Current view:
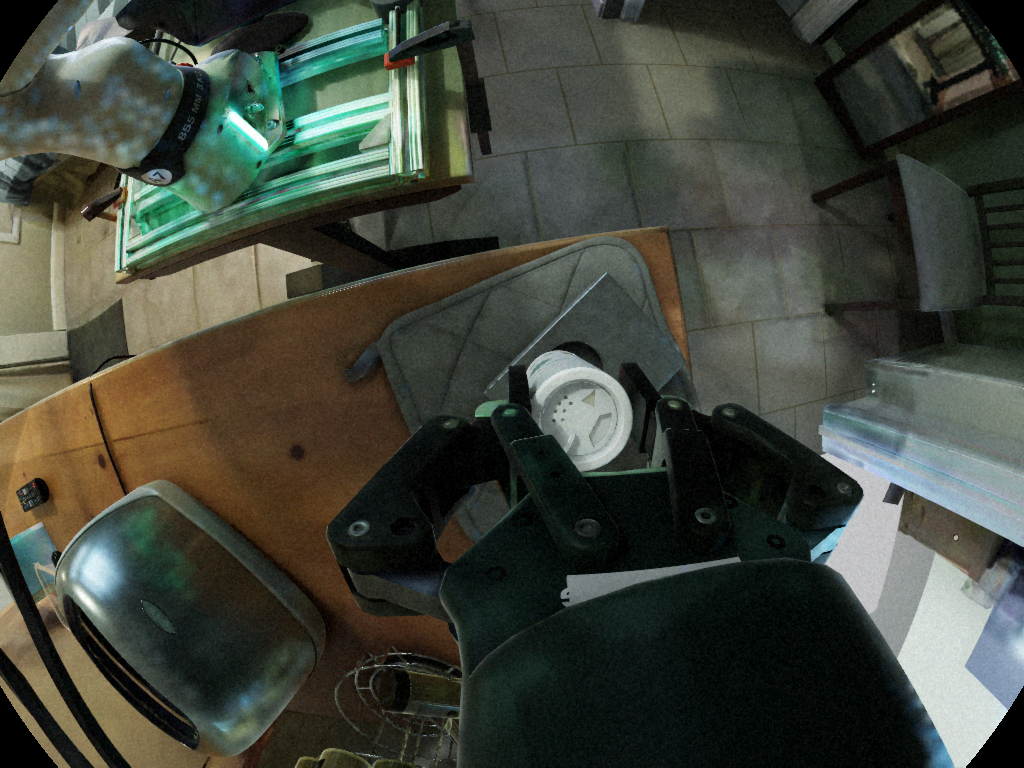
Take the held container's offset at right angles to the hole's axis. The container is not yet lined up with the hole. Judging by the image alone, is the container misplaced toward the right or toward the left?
Toward the left
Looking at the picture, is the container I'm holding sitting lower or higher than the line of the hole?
lower
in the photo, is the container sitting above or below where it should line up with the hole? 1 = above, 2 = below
2
